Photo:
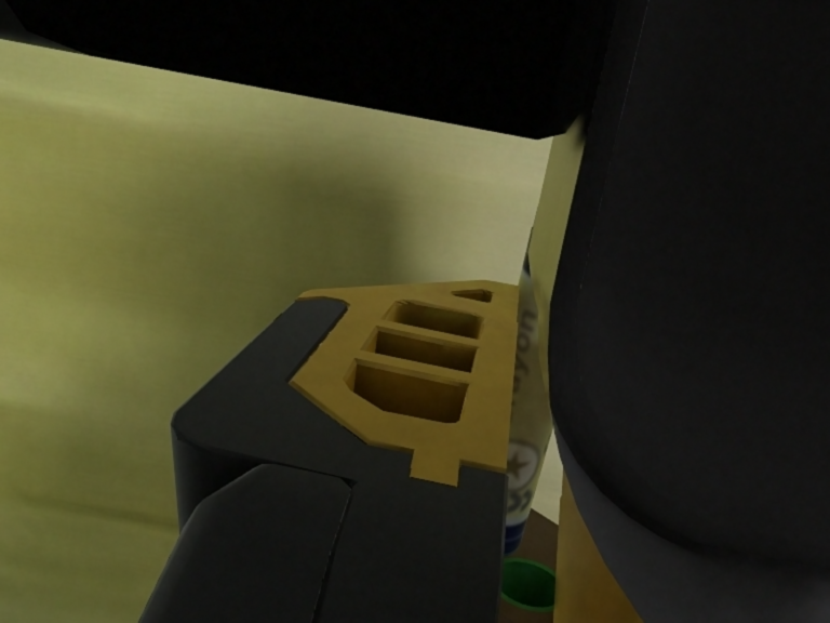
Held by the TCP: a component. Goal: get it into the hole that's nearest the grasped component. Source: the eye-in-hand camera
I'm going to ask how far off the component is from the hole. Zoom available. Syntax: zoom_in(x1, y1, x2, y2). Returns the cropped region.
zoom_in(250, 253, 620, 623)
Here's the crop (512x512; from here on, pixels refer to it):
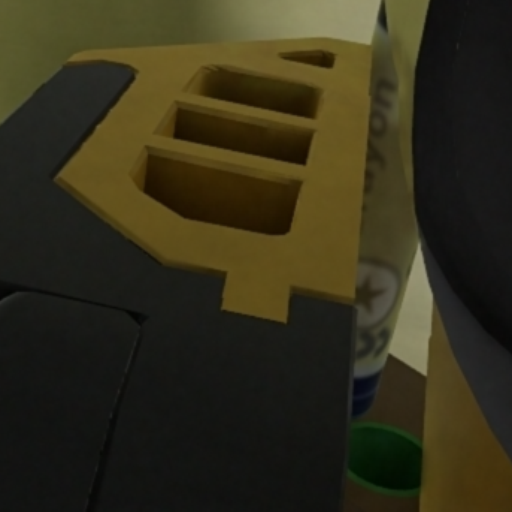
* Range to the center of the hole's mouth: 14.3 cm
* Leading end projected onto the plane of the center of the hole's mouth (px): (324, 423)

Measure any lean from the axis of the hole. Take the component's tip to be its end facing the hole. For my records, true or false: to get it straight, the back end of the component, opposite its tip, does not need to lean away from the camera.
False
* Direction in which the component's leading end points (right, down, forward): [-0.16, 0.88, 0.44]
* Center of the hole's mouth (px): (384, 457)
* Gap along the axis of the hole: 4 mm
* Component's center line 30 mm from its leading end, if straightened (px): (385, 174)
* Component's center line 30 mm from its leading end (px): (384, 191)
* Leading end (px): (331, 396)

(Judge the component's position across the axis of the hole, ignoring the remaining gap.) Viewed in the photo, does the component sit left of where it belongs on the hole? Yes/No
Yes

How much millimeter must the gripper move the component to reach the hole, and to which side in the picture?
8 mm to the right
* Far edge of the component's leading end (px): (338, 371)
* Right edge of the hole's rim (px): (432, 472)
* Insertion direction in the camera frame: [-0.18, 0.94, 0.30]

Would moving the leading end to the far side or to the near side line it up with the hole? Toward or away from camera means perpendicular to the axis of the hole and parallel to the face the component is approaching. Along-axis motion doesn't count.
Near side

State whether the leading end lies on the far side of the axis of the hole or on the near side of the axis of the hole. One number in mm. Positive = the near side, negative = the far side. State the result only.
-3
